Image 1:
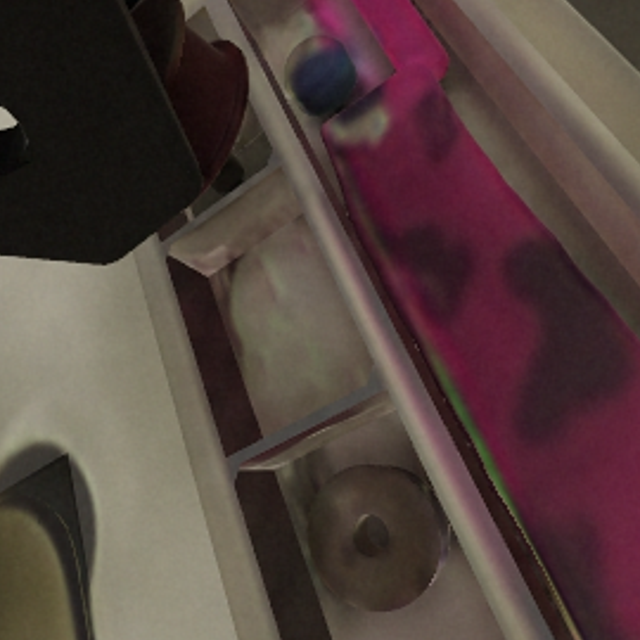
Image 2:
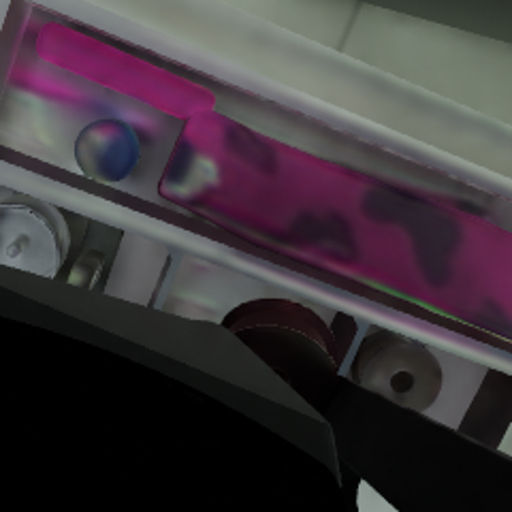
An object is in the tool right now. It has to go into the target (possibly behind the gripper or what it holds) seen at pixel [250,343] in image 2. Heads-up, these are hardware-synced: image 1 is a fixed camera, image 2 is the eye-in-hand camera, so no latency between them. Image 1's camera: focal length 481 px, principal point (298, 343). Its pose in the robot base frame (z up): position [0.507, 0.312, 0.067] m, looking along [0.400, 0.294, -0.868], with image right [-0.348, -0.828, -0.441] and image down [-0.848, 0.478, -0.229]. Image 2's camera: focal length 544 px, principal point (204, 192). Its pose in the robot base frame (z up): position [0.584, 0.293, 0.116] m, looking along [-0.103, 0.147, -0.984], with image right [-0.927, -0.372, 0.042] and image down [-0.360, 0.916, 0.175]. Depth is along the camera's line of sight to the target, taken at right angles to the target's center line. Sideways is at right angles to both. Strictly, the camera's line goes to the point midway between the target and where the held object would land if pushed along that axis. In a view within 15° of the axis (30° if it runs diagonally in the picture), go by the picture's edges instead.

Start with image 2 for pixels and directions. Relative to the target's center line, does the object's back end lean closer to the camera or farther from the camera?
farther
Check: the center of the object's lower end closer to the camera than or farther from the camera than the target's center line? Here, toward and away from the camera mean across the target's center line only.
closer
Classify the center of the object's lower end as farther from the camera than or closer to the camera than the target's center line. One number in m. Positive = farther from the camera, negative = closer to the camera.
-0.013
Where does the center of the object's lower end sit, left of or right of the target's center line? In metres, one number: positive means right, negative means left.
0.004
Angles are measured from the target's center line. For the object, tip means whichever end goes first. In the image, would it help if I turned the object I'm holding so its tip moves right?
No
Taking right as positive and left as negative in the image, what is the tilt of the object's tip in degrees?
15°
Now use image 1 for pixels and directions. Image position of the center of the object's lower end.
(189, 132)
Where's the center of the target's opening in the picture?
(254, 304)
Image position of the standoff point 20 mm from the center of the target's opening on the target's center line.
(179, 260)
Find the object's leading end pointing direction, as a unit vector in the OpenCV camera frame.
[0.68, 0.21, 0.71]
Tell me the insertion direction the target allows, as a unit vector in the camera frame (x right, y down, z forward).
[0.44, 0.23, 0.87]
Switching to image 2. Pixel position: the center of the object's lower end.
(274, 349)
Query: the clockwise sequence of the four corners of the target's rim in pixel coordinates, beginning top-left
(184, 252), (363, 319), (312, 427), (137, 367)
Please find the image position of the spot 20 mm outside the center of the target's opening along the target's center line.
(263, 389)
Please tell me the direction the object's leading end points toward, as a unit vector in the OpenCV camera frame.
[0.17, -0.35, 0.92]
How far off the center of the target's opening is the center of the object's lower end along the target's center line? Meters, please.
0.031 m
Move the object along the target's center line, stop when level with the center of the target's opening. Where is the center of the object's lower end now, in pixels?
(251, 287)
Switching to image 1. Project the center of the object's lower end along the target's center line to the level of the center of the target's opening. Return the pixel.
(304, 242)
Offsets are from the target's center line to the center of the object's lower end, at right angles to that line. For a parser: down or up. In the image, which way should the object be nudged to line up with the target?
down
